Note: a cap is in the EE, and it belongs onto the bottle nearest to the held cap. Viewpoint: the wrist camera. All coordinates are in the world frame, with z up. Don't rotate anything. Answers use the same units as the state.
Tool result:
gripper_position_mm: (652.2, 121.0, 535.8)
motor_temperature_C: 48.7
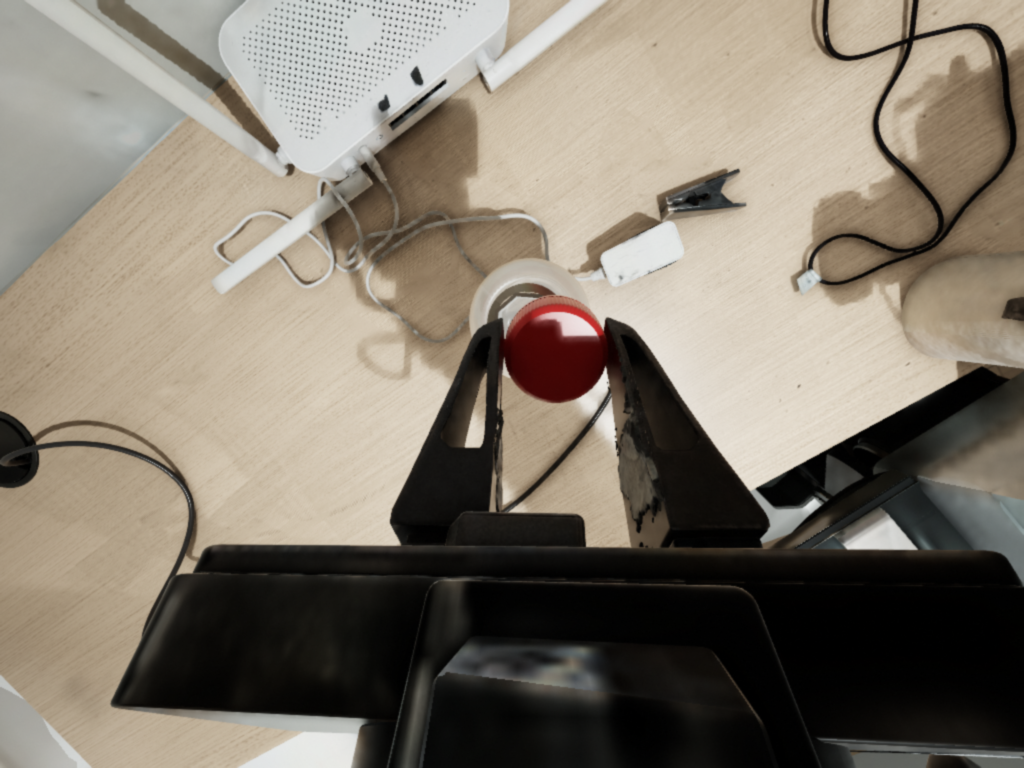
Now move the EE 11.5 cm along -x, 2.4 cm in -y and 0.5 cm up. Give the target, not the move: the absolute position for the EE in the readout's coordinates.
(537.2, 97.0, 540.8)
